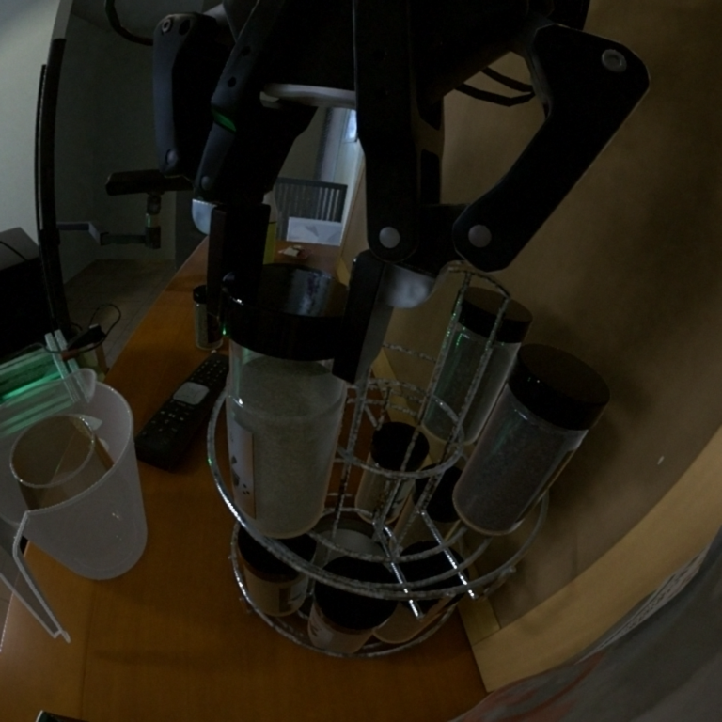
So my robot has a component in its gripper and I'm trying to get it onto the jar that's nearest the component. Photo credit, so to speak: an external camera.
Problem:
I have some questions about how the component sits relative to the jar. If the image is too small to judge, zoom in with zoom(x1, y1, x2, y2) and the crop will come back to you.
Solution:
zoom(160, 240, 420, 500)
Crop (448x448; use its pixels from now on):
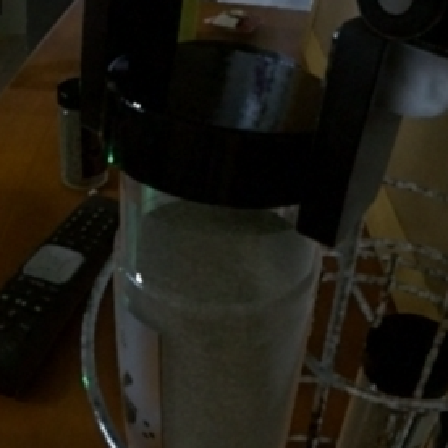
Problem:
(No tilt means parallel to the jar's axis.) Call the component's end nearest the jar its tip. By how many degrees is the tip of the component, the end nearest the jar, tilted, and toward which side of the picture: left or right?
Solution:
4° to the left
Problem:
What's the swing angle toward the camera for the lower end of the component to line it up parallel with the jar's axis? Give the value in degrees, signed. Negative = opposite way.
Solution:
-3
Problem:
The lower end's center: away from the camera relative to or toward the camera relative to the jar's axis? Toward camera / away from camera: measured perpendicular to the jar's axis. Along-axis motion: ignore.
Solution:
away
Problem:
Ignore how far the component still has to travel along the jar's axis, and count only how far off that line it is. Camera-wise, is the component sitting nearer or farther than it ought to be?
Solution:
farther
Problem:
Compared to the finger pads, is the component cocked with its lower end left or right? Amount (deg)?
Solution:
right, 1°
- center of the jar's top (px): [219, 238]
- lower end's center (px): [220, 146]
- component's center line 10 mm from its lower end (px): [230, 96]
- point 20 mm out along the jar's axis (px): [227, 149]
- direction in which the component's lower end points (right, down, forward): [-0.24, 0.86, 0.45]
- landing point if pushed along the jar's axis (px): [213, 232]
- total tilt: 5°
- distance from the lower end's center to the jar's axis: 2 mm
